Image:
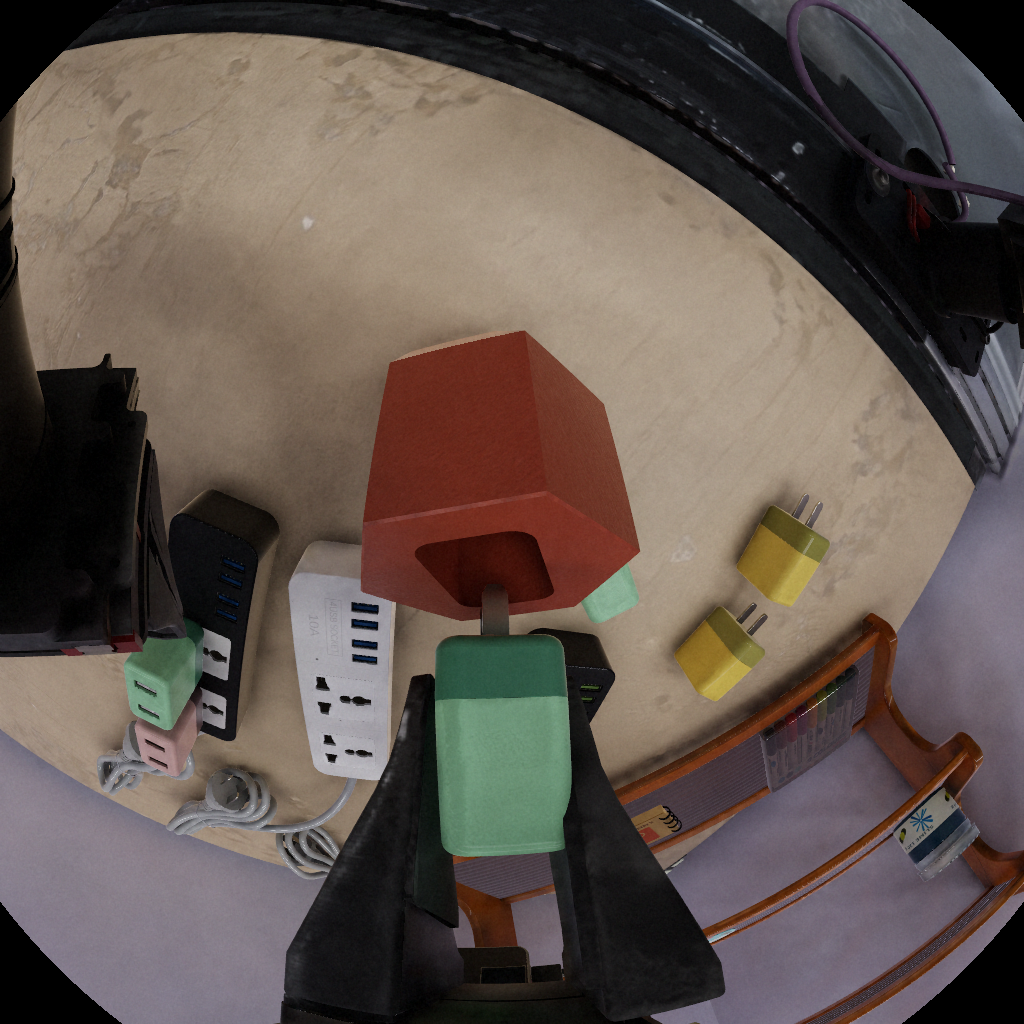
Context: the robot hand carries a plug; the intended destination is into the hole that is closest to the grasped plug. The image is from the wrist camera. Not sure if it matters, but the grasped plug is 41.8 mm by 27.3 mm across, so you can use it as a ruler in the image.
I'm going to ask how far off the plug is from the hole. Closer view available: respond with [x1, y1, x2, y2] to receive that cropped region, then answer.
[290, 440, 760, 910]
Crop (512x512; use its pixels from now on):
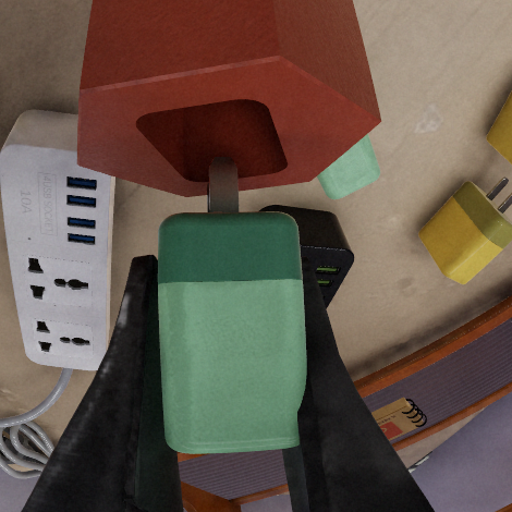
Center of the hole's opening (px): (219, 148)
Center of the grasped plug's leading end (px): (220, 167)
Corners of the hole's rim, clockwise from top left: (126, 116), (263, 95), (290, 171), (189, 184)
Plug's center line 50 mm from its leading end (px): (229, 383)
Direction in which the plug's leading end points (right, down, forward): [-0.05, -0.86, 0.52]
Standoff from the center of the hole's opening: 2.9 mm
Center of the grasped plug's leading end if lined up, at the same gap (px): (220, 159)
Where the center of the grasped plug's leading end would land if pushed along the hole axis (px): (220, 156)
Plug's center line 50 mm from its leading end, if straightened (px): (232, 383)

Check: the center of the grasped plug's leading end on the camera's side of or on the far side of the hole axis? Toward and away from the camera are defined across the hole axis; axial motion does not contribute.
Far side

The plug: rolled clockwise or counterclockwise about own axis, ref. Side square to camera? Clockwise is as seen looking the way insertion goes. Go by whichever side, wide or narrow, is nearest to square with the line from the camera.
Clockwise

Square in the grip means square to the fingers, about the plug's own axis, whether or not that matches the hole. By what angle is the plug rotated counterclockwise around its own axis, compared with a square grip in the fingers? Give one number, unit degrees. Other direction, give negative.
-6.8

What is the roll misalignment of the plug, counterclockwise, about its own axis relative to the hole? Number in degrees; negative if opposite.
-17.9

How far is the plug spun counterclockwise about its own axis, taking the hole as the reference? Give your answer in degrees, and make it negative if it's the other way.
-17.9

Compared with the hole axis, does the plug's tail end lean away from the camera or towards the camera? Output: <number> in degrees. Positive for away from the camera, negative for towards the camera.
0.9

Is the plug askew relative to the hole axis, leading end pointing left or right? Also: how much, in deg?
Right, 0.9°
